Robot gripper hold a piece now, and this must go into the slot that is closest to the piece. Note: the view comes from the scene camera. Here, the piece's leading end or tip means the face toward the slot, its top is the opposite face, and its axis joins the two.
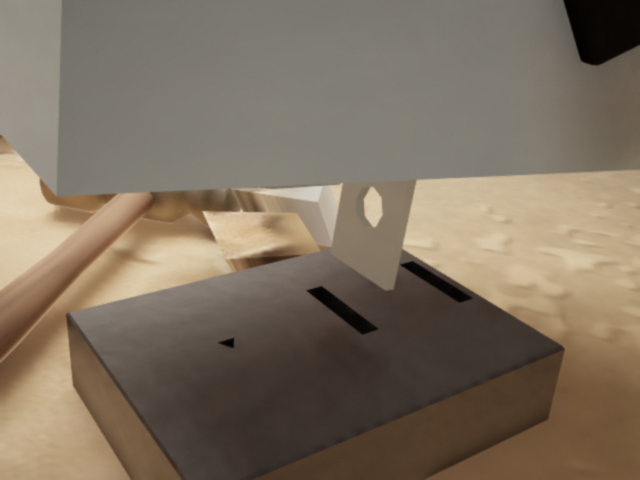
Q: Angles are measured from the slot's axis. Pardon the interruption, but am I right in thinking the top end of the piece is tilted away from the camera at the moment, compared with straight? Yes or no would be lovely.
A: Yes
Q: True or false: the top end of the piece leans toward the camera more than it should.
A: False
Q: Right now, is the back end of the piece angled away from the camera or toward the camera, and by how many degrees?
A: Away from the camera, 6 degrees
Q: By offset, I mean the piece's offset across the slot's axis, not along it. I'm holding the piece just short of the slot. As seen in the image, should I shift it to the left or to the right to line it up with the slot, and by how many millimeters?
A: To the left, 4.3 mm
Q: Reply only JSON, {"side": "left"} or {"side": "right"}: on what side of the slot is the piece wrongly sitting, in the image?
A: {"side": "right"}
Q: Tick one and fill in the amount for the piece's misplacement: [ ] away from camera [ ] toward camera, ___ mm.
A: Toward camera, 7.6 mm
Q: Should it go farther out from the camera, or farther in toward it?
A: Farther out from the camera, 7.6 mm.
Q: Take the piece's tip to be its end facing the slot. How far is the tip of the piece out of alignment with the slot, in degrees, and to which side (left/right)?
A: 4 degrees, left
